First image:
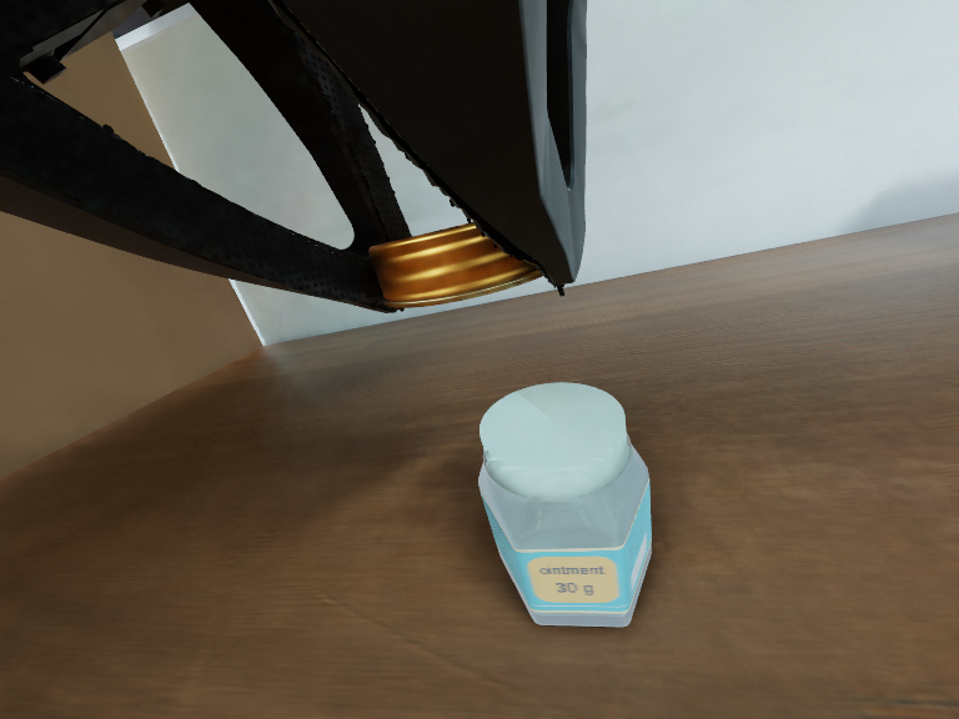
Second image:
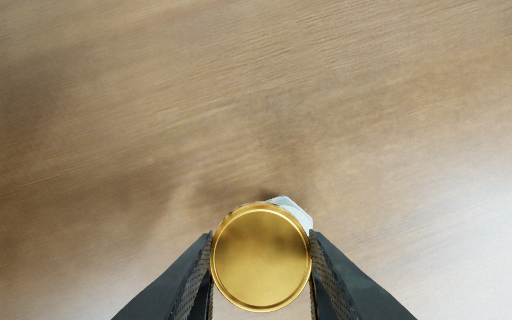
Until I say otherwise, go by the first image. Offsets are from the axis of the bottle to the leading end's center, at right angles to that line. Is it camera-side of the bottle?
No.
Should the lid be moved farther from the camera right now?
No
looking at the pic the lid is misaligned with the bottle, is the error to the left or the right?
to the left
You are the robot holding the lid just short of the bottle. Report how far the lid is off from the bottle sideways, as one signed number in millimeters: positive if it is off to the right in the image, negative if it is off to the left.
-11.0 mm
